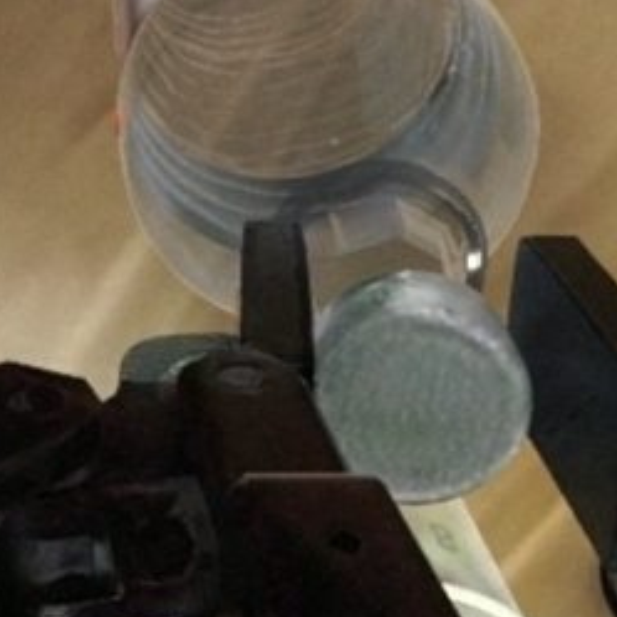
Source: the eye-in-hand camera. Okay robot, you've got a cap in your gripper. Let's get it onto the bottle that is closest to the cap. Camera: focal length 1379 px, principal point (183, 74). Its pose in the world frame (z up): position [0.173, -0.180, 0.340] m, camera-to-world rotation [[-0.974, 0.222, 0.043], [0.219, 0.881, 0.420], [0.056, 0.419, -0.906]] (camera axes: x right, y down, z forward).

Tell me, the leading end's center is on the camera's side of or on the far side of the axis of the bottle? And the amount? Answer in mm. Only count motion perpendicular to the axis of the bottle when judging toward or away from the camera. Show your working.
Leading end at (406, 366), bottle at (386, 305)
Gap along the axis ≈ 4.0 mm
Pushed straight on, it lands at (400, 346)
Its miss has a component of 43.8 px away from the camera
Scale that way ≈ 6.69 px/mm
Offset = 43.8 / 6.69 = 6.5 mm
So: Far side, 6.5 mm
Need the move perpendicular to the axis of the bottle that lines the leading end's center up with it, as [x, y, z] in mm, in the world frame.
[0.7, -6.5, 0.0]
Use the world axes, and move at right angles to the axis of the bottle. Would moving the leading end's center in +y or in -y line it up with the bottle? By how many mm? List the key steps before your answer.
Move right ≈ 0.0 mm, along [-0.99, -0.11, 0.00]
Move away from the camera ≈ -6.5 mm, along [-0.11, 0.99, 0.00]
y: 0.0 × -0.11 + -6.5 × 0.99 = -6.4 mm
So: -y, 6.4 mm
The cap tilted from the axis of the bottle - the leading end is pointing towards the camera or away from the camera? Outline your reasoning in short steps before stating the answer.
If it were straight, the cap would be seen about 39° from end-on
It's seen about 34° from end-on
Its rear end leans 39 - 34 = 5° towards the camera, so its leading end points away from the camera
So: Away
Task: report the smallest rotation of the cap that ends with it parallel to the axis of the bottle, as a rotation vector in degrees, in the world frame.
[-4, -1, 0]
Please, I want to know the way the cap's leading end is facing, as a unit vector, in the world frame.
[-0.02, 0.07, -1.00]
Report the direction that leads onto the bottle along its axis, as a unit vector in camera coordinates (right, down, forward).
[-0.06, -0.42, 0.91]
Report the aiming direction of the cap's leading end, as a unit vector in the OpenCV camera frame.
[-0.02, -0.36, 0.93]
